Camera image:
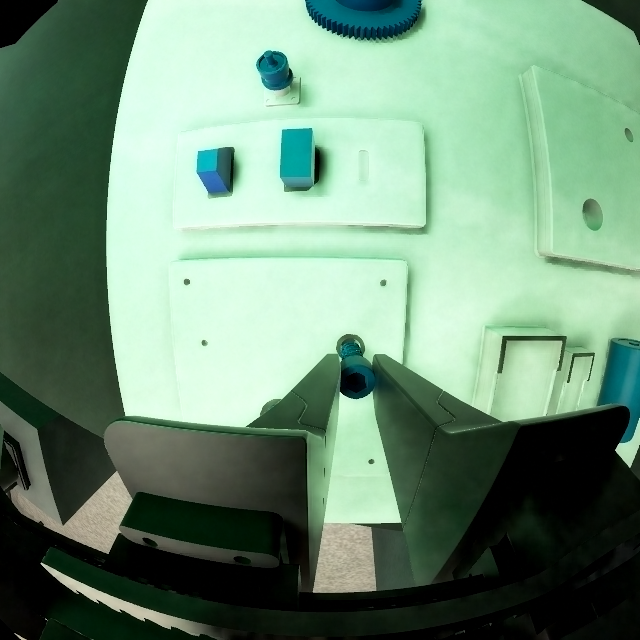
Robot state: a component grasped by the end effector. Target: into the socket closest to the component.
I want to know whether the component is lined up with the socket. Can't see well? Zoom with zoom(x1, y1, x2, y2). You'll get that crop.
zoom(300, 310, 400, 410)
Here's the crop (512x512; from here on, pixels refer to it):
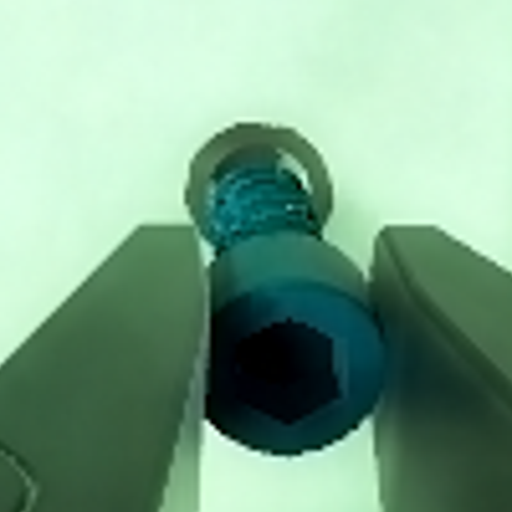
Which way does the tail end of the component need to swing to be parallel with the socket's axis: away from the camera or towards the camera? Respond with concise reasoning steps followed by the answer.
If it were straight, the component would be seen about 16° from end-on
It's seen about 23° from end-on
Its tail end leans 23 - 16 = 7° away from the camera, so its leading end points towards the camera
=> Towards
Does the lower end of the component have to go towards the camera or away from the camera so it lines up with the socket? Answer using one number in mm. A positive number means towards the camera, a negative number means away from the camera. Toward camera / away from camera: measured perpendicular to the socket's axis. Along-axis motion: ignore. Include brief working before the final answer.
Leading end at (259, 208), socket at (258, 193)
Gap along the axis ≈ 12.2 mm
Pushed straight in, it lands at (255, 169)
Its miss has a component of 24.0 px towards the camera
Scale that way ≈ 11.12 px/mm
Offset = 24.0 / 11.12 = 2.2 mm
=> -2.2
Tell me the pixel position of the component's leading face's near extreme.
(254, 159)
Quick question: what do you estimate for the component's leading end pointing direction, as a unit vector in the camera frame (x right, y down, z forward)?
[0.03, -0.29, 0.96]
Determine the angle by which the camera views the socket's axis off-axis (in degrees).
16
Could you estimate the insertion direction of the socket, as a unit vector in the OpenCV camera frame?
[0.06, -0.18, 0.98]
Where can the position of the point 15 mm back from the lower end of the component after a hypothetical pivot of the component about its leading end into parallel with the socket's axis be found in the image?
(265, 267)
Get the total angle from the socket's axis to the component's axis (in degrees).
6
